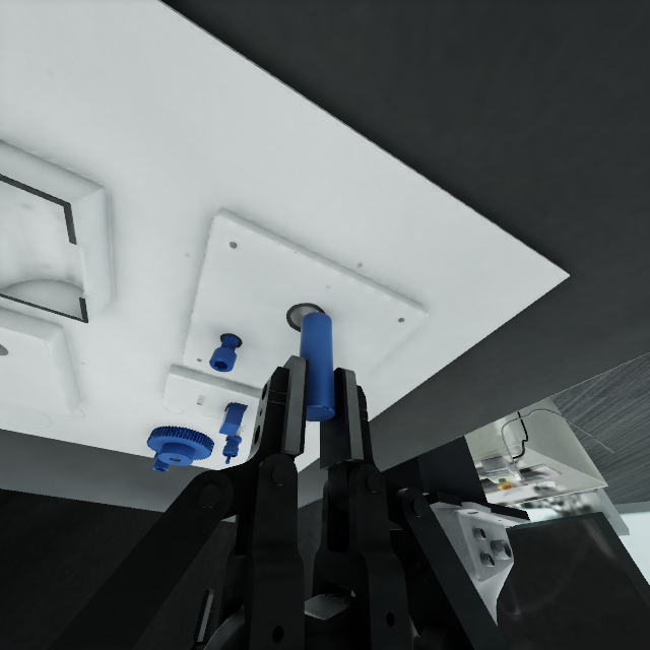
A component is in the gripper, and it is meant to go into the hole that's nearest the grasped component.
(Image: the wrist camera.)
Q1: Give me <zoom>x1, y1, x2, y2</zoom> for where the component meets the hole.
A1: <zoom>260, 280, 410, 430</zoom>
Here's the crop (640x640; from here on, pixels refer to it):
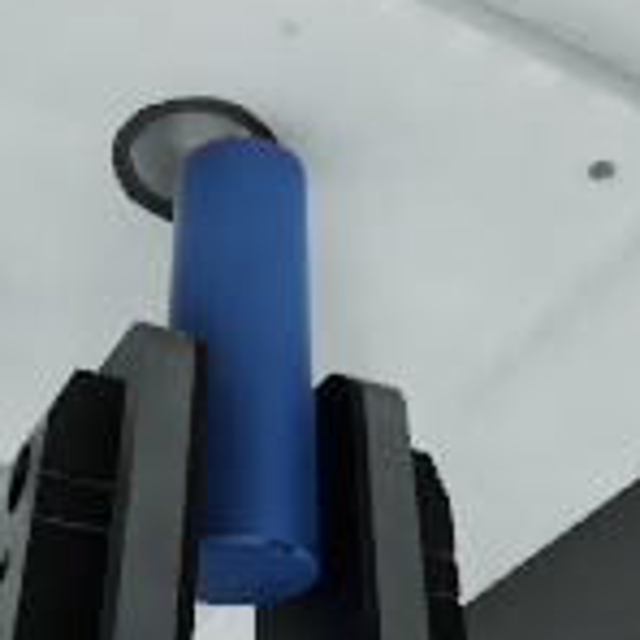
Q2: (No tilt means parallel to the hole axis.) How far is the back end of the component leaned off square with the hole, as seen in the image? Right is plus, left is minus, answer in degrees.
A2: 3°
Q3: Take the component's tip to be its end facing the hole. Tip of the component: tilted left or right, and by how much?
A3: Left by 3°
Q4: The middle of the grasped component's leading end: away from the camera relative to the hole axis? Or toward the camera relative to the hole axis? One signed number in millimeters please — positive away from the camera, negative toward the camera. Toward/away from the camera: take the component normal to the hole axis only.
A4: -2
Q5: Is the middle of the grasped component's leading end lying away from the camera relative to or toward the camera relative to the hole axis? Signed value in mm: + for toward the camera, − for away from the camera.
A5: 2
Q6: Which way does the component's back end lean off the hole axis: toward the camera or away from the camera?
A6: away
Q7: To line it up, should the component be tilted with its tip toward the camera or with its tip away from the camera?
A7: Tilt it 5° with its tip away from the camera.
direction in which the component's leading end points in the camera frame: [0.00, -0.76, 0.65]
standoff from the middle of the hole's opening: 4 mm
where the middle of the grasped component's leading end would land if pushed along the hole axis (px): [244, 157]
